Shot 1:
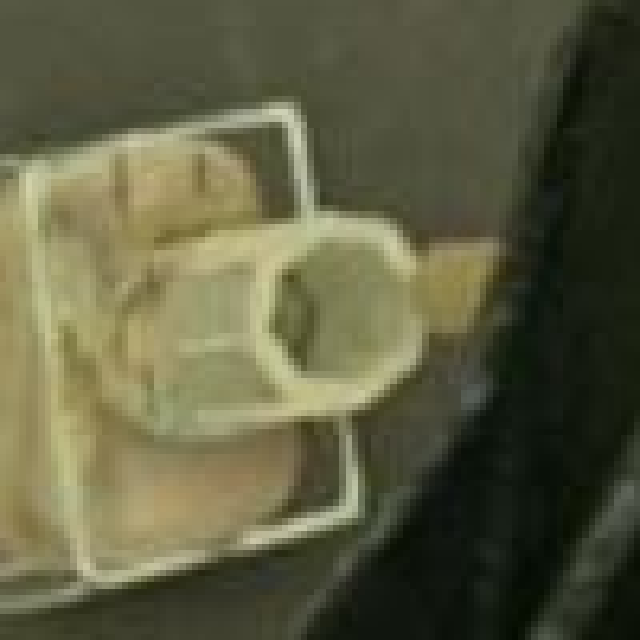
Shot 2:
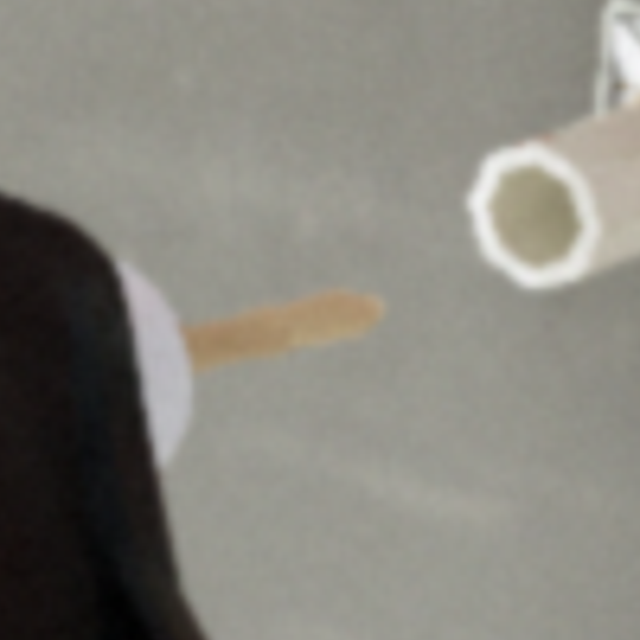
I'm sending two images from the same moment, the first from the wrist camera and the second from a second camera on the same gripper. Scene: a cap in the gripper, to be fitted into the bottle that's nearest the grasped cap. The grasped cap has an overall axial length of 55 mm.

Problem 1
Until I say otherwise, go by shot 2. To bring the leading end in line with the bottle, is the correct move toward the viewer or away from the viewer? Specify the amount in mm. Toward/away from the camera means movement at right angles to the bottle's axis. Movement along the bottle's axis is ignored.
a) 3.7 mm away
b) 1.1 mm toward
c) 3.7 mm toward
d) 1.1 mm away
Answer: b
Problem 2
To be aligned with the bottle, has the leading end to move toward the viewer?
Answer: Yes
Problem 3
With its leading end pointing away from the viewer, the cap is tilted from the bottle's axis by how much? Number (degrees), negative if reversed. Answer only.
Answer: 3
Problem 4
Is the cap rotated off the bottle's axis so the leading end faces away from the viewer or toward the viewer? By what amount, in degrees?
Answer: 3° away
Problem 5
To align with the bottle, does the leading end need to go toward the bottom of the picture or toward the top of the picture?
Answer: Up
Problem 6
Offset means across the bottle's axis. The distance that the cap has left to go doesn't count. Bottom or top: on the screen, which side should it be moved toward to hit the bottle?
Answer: top
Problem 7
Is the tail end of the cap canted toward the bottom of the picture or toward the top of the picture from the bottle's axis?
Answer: Up
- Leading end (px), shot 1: (419, 295)
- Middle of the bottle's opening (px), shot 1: (339, 310)
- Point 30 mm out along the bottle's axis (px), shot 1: (537, 270)
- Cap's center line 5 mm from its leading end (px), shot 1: (463, 285)
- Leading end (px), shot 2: (371, 306)
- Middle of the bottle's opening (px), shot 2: (534, 216)
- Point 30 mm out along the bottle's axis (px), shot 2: (262, 324)
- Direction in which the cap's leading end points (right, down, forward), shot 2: [0.80, -0.16, 0.58]
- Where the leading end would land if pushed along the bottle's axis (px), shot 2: (531, 242)
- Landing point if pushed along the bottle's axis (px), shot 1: (305, 318)
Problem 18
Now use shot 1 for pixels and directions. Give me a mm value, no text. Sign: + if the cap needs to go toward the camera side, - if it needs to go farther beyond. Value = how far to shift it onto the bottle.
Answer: -2.0
